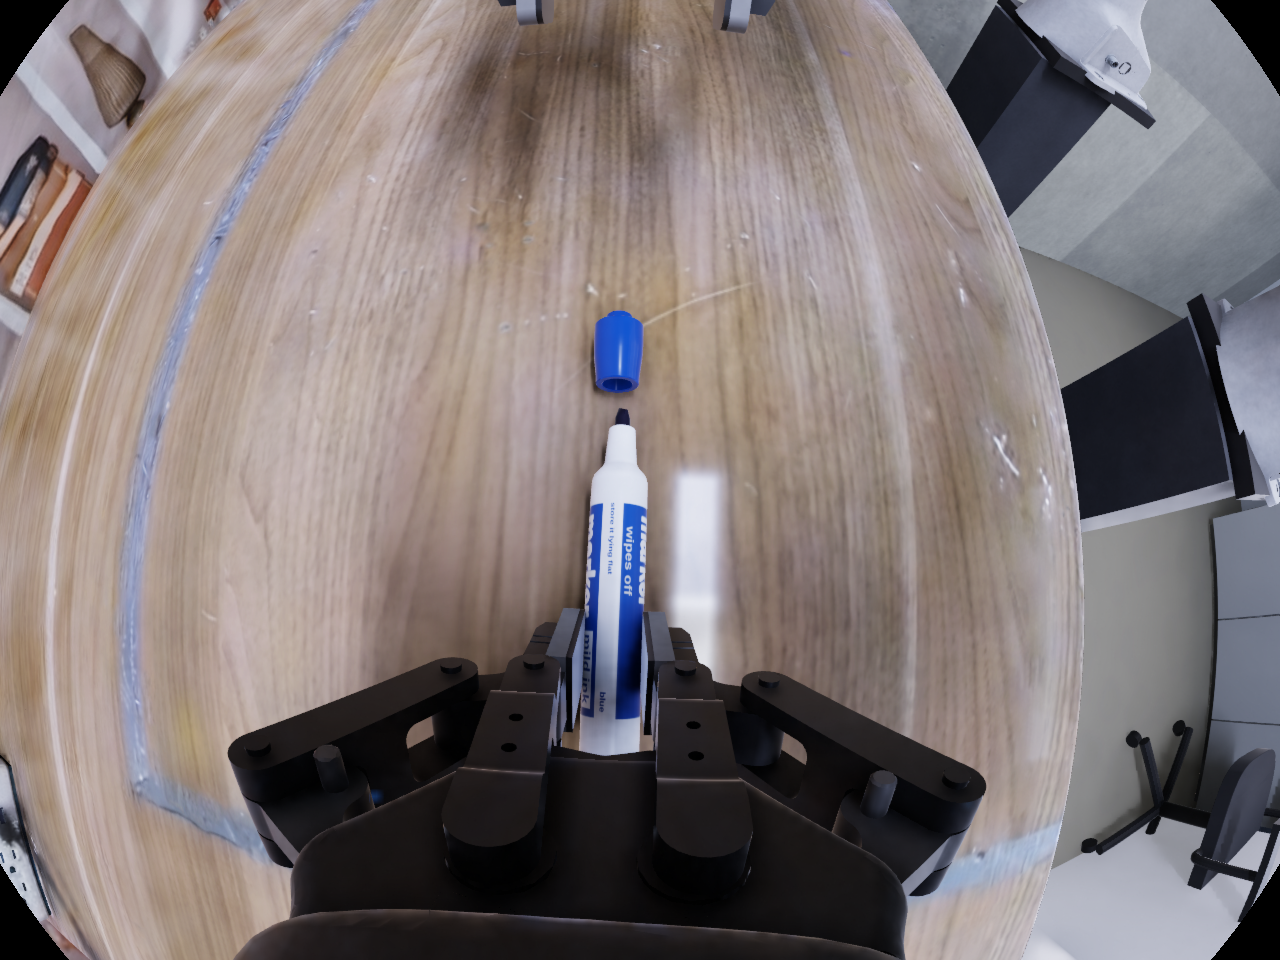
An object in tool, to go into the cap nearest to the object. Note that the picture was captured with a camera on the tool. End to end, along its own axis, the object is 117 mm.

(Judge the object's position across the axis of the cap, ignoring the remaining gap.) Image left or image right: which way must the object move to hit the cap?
Image left

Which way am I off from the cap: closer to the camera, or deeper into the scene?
Closer to the camera.

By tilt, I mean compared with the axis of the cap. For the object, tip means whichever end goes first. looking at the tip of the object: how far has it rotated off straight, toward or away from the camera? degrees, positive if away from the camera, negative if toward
+4.3°

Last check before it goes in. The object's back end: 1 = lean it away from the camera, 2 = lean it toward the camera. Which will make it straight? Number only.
1

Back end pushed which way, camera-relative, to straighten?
Away from the camera.
